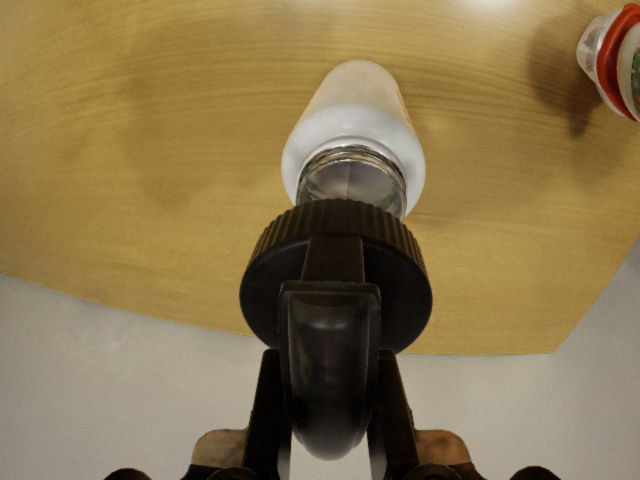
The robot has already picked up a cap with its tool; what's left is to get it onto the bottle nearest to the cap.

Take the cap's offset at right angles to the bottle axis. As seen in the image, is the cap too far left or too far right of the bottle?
Too far left
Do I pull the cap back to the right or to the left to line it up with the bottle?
right
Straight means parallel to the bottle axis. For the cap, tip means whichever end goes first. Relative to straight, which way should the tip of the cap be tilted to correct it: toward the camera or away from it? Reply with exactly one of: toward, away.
toward
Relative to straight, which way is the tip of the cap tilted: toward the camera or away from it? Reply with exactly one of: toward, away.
away
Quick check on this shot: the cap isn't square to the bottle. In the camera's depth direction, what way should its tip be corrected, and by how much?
Toward the camera, 5°
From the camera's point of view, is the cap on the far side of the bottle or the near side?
The near side
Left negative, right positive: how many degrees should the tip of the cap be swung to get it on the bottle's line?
3°
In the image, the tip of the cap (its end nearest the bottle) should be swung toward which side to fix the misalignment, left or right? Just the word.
right
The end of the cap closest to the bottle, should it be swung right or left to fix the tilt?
It should be swung right.
